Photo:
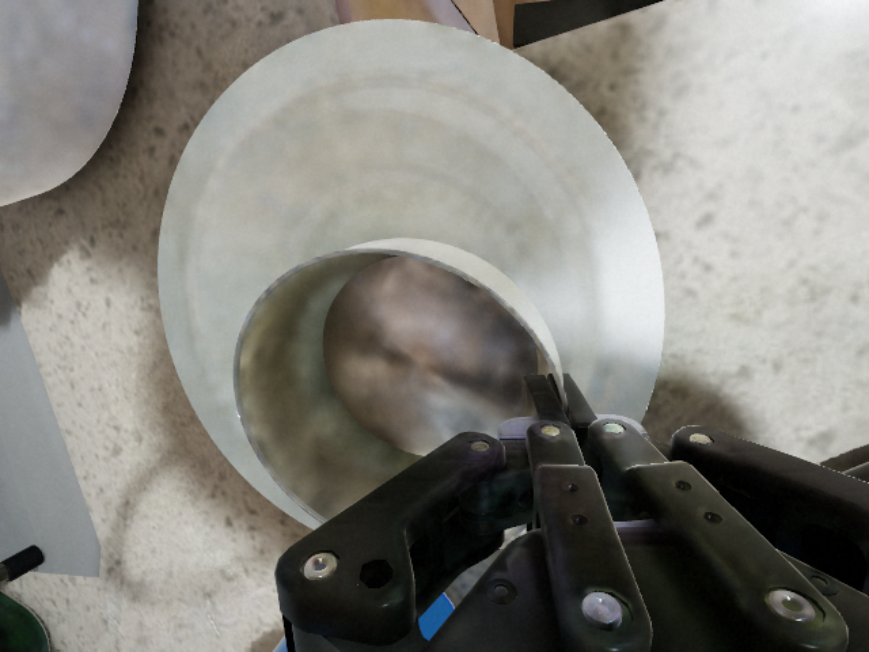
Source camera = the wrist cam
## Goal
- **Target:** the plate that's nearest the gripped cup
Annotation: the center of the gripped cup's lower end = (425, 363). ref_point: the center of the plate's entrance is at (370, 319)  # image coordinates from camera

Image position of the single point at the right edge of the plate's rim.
(623, 338)
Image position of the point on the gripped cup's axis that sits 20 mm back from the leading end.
(409, 388)
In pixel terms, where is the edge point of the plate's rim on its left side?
(181, 305)
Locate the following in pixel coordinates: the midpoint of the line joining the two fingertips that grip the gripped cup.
(544, 399)
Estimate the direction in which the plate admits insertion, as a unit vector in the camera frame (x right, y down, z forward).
[0.31, -0.22, 0.92]
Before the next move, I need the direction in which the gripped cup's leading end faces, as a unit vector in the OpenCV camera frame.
[0.26, -0.37, 0.89]
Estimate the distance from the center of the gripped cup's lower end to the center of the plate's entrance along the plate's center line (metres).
0.019
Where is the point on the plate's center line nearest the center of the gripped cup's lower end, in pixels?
(350, 329)
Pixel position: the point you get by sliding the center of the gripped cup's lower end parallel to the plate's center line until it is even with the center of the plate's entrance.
(440, 350)
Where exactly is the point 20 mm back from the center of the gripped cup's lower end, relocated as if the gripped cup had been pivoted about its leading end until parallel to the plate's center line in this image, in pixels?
(406, 379)
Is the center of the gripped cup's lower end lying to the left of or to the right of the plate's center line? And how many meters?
0.032 m right
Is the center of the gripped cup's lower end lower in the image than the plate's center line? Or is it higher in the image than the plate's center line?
lower
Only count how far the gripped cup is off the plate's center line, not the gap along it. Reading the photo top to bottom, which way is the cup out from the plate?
Toward the bottom
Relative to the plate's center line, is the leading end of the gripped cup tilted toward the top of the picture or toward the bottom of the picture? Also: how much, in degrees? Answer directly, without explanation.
9° up
